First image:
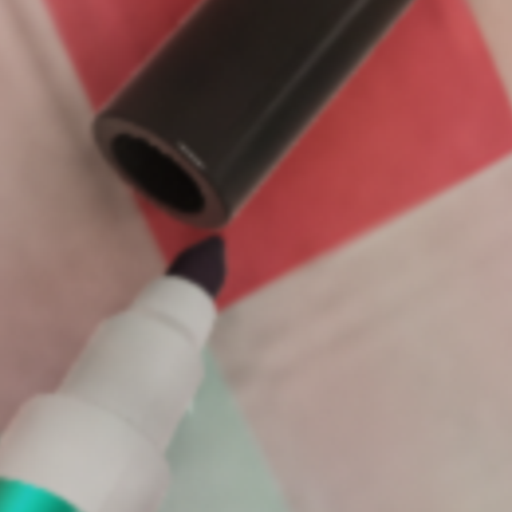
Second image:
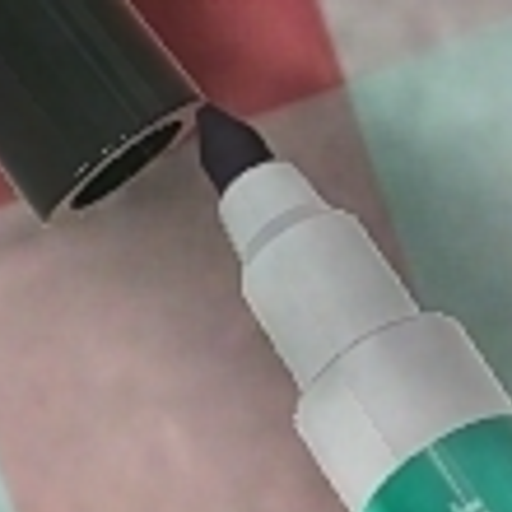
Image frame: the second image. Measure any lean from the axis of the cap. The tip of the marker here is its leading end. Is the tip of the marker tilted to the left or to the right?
The tip is tilted to the right.
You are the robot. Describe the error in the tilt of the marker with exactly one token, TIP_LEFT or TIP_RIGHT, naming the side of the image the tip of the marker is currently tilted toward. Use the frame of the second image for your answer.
TIP_RIGHT
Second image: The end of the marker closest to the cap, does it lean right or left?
It leans right.
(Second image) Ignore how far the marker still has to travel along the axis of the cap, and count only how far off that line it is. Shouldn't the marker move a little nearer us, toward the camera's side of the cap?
No
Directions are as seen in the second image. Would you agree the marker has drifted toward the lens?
Yes
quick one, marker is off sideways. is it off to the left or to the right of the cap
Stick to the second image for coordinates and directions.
to the right
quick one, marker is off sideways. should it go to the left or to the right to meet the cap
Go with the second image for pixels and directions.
to the left
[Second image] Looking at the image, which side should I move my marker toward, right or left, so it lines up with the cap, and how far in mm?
Left, 7.4 mm
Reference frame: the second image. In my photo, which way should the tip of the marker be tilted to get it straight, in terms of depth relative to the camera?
Toward the camera
